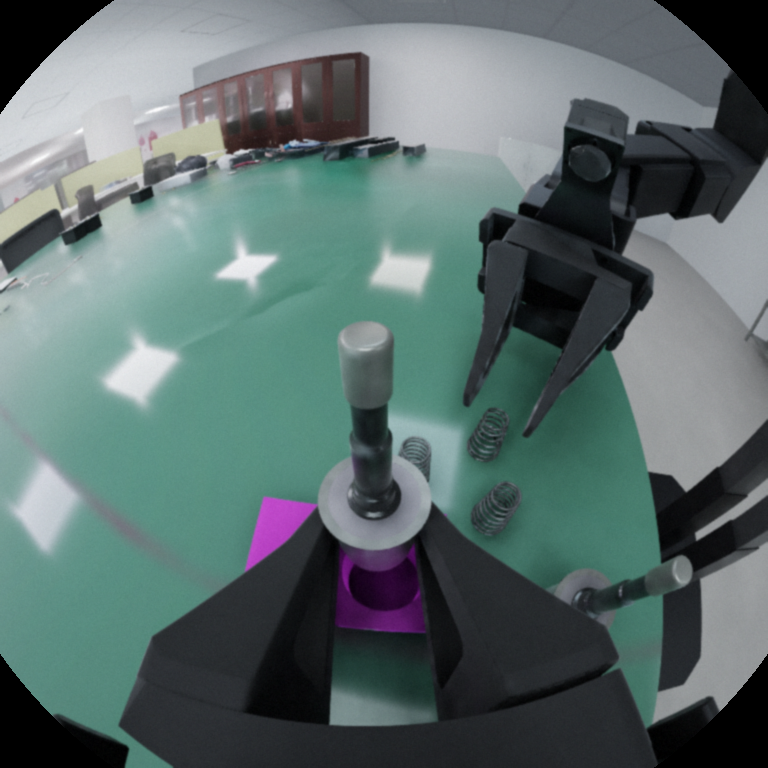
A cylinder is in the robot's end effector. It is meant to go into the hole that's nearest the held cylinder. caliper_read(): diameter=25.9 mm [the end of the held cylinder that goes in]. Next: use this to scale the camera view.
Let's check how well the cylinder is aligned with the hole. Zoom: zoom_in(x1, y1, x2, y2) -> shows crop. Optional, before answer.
zoom_in(220, 260, 640, 680)
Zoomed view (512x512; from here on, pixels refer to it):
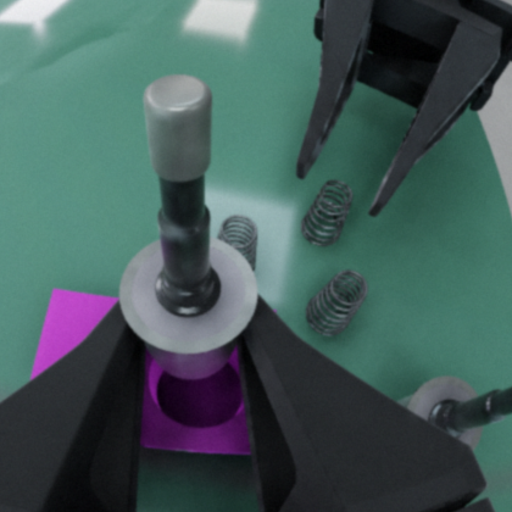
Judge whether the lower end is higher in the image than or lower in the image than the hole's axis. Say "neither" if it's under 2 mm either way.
Higher
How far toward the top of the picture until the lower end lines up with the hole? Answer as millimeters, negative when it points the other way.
-11.0
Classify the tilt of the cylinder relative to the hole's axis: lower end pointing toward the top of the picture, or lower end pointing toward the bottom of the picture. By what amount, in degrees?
Down, 5 deg
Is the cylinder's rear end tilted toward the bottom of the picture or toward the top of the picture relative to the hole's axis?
Up
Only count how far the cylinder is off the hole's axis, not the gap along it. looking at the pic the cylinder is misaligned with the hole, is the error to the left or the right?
to the left
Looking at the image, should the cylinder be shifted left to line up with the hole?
No
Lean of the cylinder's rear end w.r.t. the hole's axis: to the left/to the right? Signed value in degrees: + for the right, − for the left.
-1
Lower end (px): (191, 340)
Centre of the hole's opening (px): (201, 377)
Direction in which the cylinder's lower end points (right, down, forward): [0.01, 0.75, 0.67]
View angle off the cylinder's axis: 21 deg
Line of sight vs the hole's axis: 11 deg
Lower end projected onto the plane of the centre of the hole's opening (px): (191, 342)
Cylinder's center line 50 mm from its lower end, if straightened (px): (191, 263)
